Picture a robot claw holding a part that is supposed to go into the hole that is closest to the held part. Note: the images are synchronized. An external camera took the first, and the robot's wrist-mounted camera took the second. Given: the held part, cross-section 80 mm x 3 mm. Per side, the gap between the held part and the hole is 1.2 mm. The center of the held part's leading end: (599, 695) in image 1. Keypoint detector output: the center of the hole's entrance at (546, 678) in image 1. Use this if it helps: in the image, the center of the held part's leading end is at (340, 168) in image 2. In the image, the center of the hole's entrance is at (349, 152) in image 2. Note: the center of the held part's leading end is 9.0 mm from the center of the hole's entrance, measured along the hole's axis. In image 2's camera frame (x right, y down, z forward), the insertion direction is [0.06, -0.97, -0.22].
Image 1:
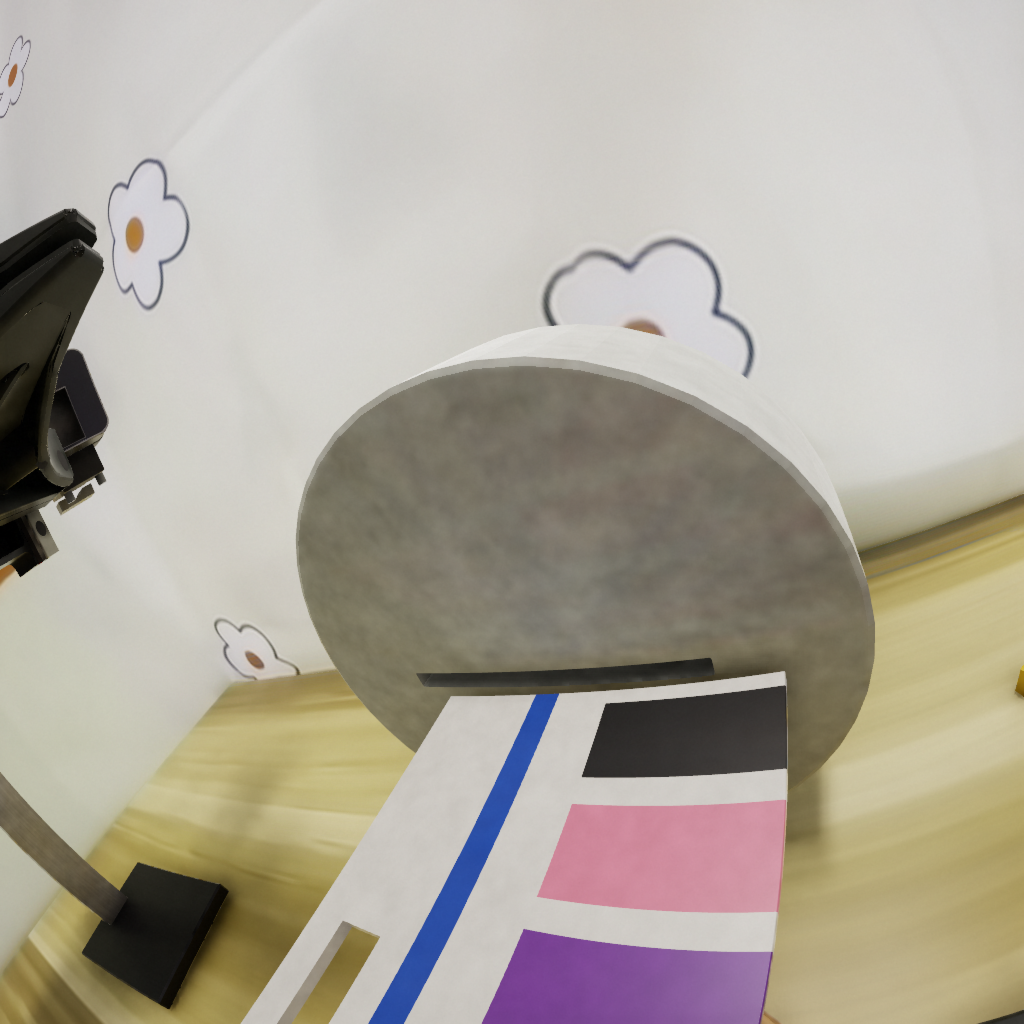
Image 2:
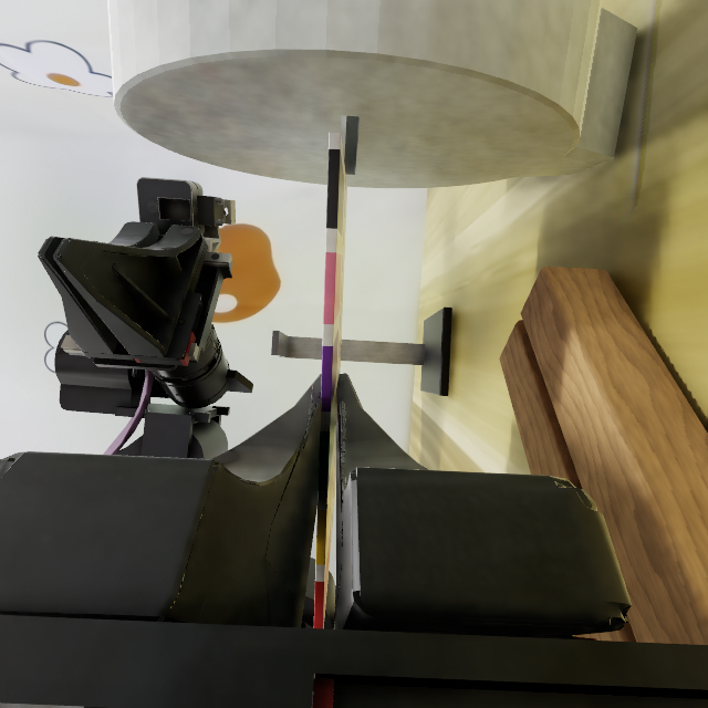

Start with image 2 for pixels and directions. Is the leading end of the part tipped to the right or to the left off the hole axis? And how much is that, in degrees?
1° left
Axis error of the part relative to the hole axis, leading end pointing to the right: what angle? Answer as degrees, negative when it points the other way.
-1
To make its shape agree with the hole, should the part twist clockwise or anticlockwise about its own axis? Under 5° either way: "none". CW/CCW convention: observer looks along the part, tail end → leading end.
none
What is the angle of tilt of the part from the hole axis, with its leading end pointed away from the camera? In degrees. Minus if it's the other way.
1
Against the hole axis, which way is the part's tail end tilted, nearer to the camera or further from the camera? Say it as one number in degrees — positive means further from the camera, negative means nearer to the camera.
-1
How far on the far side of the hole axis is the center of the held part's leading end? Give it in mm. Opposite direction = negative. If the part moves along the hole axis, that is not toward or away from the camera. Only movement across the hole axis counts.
-17.3
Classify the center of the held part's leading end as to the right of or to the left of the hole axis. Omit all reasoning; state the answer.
left
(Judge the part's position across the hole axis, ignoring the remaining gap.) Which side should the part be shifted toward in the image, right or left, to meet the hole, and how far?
Right, 3.0 mm
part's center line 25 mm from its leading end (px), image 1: (566, 789)
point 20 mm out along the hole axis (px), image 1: (517, 739)
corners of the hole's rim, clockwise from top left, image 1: (415, 673), (711, 657), (715, 675), (424, 686)
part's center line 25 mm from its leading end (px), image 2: (337, 243)
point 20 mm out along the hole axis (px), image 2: (346, 208)
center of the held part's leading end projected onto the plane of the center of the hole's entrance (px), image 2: (342, 139)
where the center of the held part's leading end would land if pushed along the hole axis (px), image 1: (608, 667)
